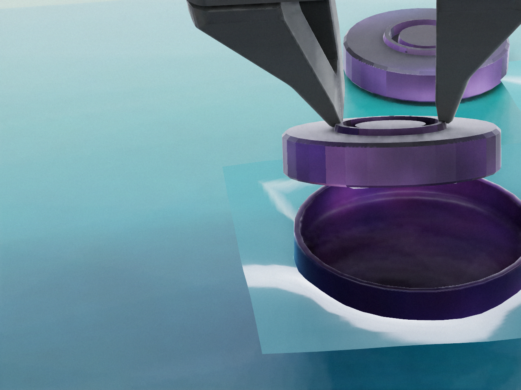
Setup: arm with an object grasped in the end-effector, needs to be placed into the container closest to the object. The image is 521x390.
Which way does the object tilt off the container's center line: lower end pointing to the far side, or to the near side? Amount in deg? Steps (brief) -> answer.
If it were straight, the object would be seen about 61° from end-on
It's seen about 81° from end-on
Its top leans 81 - 61 = 20° to the far side, so its lower end points to the near side
Answer: 20° to the near side
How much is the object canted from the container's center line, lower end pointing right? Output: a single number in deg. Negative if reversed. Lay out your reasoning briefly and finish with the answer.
Lower end at (391, 175)
10 mm back along its center line: (390, 136)
If it were straight, that would be at (392, 140)
The difference has a component of 1.7 px left
At about 3.99 px/mm, that's 1.7 / 3.99 = 0.4 mm
Its top leans asin(0.4 / 10) = 2° that way, so its lower end points right
Answer: 2
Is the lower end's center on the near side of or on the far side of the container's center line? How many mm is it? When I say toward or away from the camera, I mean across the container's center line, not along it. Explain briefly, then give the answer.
Lower end at (391, 175), container at (414, 223)
Gap along the axis ≈ 11.7 mm
Pushed straight in, it lands at (390, 214)
Its miss has a component of 8.2 px to the far side
Scale that way ≈ 2.0 px/mm
Offset = 8.2 / 2.0 = 4.1 mm
Answer: 4.1 mm to the far side
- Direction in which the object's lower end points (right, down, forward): [0.04, 0.98, 0.17]
